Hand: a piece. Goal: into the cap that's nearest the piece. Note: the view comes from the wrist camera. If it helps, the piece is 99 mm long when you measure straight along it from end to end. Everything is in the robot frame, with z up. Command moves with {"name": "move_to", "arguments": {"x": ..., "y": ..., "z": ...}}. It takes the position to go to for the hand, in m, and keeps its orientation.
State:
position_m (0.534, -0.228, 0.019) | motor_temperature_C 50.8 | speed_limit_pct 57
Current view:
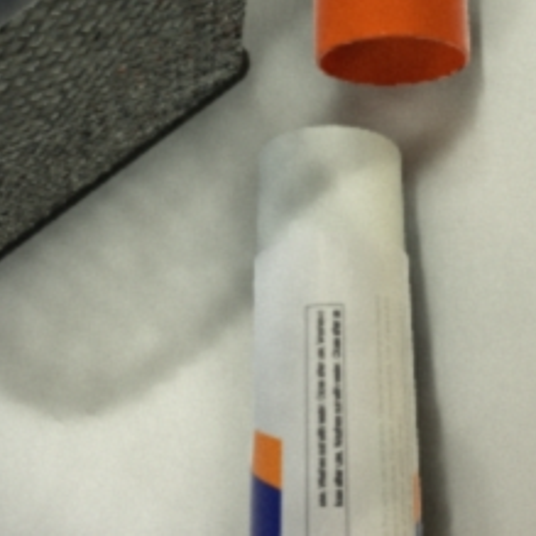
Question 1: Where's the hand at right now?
(0.534, -0.228, 0.019)
